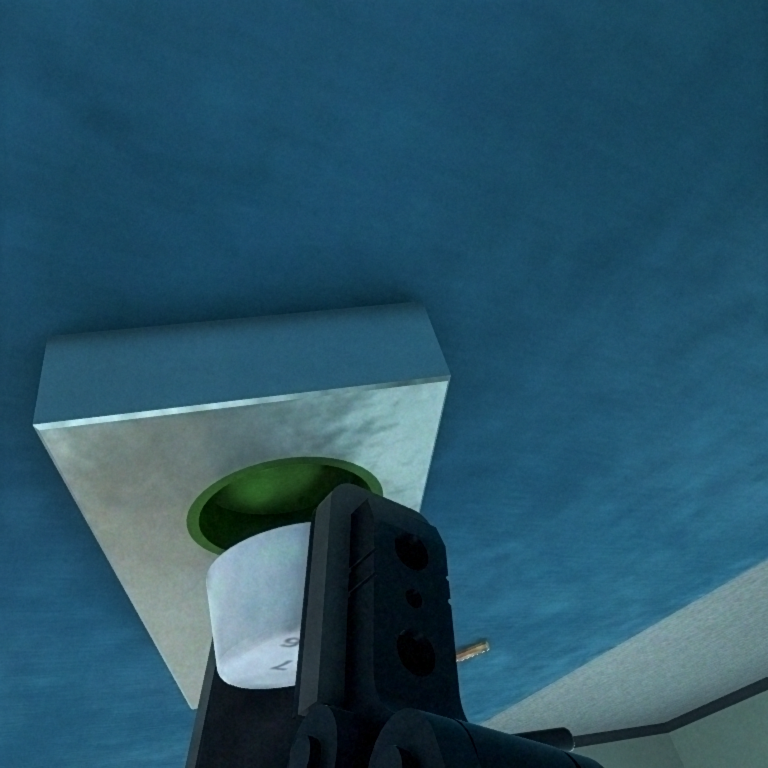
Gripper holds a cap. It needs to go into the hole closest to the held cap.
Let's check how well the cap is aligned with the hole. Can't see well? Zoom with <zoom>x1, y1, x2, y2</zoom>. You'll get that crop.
<zoom>90, 340, 440, 690</zoom>
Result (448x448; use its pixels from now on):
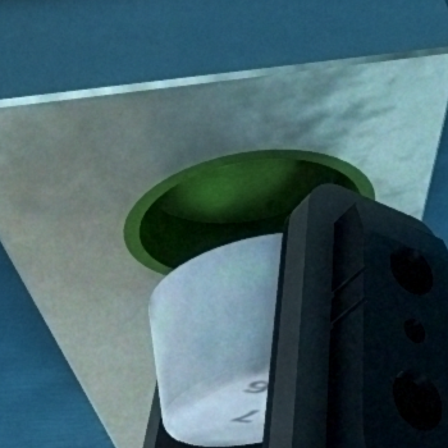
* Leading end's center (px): [260, 287]
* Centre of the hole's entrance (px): [254, 222]
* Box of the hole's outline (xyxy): [139, 158, 361, 276]
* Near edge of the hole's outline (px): [245, 161]
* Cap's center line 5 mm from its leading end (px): [266, 319]
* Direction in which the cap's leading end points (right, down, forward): [-0.25, -0.75, 0.61]
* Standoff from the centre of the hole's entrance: 11 mm
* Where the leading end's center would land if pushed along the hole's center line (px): [251, 221]
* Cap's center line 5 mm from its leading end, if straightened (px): [264, 319]
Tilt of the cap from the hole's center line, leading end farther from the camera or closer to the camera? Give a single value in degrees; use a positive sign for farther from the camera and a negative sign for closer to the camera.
-1
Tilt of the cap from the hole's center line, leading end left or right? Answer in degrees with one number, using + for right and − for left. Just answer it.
-2
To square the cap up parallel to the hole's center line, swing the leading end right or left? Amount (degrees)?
Right, 2 degrees
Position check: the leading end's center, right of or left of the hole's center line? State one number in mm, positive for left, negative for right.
0
